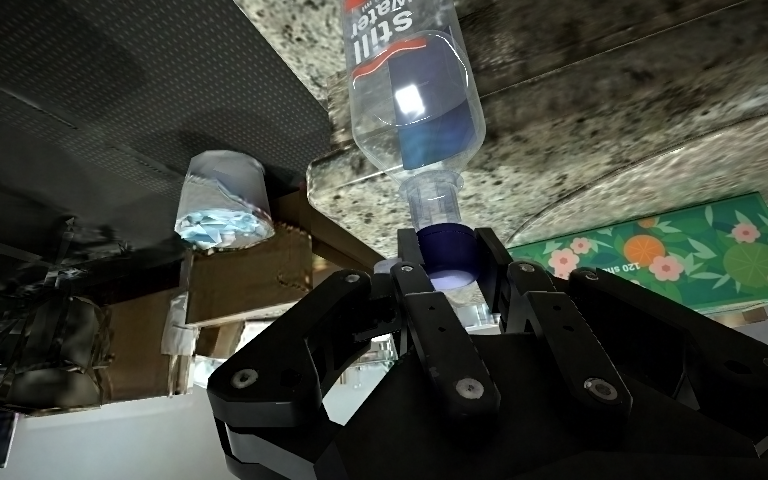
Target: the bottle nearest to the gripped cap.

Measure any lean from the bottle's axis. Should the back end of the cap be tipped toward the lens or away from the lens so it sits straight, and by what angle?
Away from the lens, 7.3°

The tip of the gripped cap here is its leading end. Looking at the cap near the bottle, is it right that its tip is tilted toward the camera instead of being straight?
No

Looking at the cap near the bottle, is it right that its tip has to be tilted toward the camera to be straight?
Yes

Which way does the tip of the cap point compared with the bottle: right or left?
Right

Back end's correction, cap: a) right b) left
a

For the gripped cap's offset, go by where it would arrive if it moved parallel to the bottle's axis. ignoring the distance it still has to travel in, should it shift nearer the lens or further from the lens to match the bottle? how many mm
further from the lens, 2.6 mm

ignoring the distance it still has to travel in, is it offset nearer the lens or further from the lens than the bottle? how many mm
nearer the lens, 2.6 mm

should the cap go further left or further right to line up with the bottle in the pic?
further left

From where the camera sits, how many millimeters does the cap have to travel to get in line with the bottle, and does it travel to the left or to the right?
1.6 mm, to the left
